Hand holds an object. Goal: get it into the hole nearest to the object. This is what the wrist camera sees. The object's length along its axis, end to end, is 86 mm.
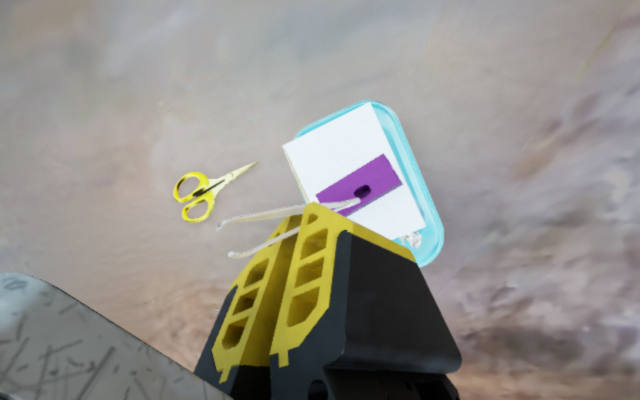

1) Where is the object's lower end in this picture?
(357,200)
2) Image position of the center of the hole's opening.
(362,192)
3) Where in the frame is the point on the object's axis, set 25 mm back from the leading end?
(331,208)
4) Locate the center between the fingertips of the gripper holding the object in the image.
(311,212)
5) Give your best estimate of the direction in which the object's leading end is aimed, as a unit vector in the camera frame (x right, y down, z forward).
[0.54, -0.14, 0.83]
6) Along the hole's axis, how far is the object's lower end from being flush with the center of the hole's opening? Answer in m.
Hard to tell from nearly end-on: about 0.0190 to 0.0410 m. A look from the side would help.
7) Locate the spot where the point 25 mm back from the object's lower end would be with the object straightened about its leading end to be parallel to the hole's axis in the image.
(348,201)
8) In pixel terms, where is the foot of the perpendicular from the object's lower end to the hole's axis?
(354,191)
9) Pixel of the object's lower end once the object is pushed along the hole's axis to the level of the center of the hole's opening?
(364,200)
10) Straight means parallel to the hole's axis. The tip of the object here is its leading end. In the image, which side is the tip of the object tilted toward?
Right
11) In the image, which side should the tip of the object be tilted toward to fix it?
Left
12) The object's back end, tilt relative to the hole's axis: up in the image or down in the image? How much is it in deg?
7 degrees down
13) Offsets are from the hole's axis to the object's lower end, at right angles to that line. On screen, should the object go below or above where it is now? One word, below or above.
above
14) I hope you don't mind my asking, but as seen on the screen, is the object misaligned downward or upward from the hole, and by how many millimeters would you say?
Downward, 4.6 mm
